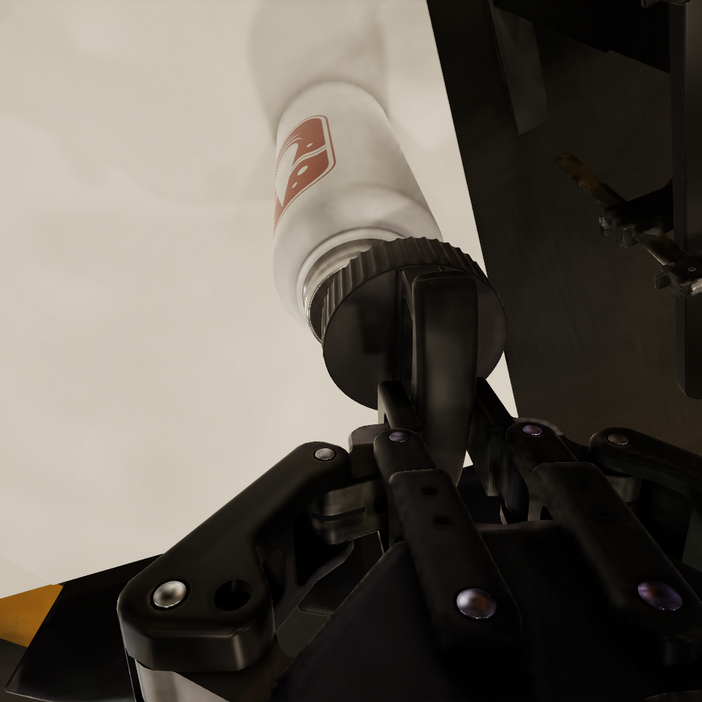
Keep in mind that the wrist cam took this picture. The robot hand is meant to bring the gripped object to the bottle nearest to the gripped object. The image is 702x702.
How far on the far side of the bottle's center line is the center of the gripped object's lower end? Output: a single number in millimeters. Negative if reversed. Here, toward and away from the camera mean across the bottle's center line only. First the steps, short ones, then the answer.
Leading end at [406, 314], bottle at [368, 313]
Gap along the axis ≈ 27.6 mm
Pushed straight on, it lands at [395, 277]
Its miss has a component of 28.5 px nearer to the camera
Scale that way ≈ 1.79 px/mm
Offset = 28.5 / 1.79 = 15.9 mm
Answer: -15.9
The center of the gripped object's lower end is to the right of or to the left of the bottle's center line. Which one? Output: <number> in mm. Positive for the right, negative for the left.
+15.6
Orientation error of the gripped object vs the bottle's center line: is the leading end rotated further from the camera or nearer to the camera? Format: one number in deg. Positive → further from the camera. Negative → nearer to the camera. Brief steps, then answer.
If it were straight, the gripped object would be seen about 38° from end-on
It's seen about 35° from end-on
Its tail end leans 38 - 35 = 3° nearer to the camera, so its leading end points further from the camera
Answer: +3
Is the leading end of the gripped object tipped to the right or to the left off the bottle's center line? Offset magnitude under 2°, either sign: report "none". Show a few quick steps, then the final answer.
Leading end at [406, 314]
50 mm back along its center line: [430, 398]
If it were straight, that would be at [432, 404]
The difference has a component of 0.4 px to the left
At about 3.07 px/mm, that's 0.4 / 3.07 = 0.1 mm
Its tail end leans asin(0.1 / 50) = 0° that way
Answer: none
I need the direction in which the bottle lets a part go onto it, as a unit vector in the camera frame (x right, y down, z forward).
[-0.09, -0.65, 0.75]
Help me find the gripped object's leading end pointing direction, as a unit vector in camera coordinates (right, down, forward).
[-0.07, -0.60, 0.79]
